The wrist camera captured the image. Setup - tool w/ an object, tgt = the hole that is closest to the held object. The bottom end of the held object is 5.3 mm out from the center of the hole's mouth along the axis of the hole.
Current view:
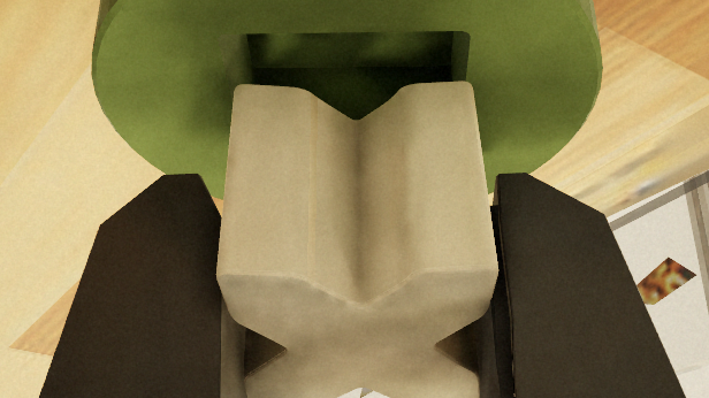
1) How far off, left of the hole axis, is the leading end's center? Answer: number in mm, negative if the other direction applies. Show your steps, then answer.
Leading end at [356, 163], hole at [349, 105]
Gap along the axis ≈ 5.3 mm
Pushed straight in, it lands at [356, 123]
Its miss has a component of 7.1 px right
Scale that way ≈ 8.88 px/mm
Offset = 7.1 / 8.88 = 0.8 mm
Final answer: -0.8
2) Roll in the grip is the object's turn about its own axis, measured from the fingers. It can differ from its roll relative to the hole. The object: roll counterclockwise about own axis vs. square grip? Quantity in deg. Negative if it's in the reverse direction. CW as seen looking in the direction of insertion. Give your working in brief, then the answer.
Across its leading end, its midline runs from [245, 165] to [467, 161]
Square in the fingers, that would run from [245, 167] to [467, 158]
So it's rolled about 2° clockwise
Final answer: -2
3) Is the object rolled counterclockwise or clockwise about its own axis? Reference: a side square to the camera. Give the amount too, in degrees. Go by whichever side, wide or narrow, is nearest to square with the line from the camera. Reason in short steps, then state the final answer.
Across its leading end, its midline runs from [245, 165] to [467, 161]
Square to the camera, that would run from [245, 165] to [467, 160]
So it's rolled about 0°
Final answer: 0°
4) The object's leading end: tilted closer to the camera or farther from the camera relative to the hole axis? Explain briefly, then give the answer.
If it were straight, the object would be seen about 59° from end-on
It's seen about 46° from end-on
Its rear end leans 59 - 46 = 13° closer to the camera, so its leading end points farther from the camera
Final answer: Farther
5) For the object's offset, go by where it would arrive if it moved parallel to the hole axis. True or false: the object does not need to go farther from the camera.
True
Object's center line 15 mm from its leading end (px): [359, 270]
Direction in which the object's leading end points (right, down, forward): [-0.03, -0.75, 0.66]
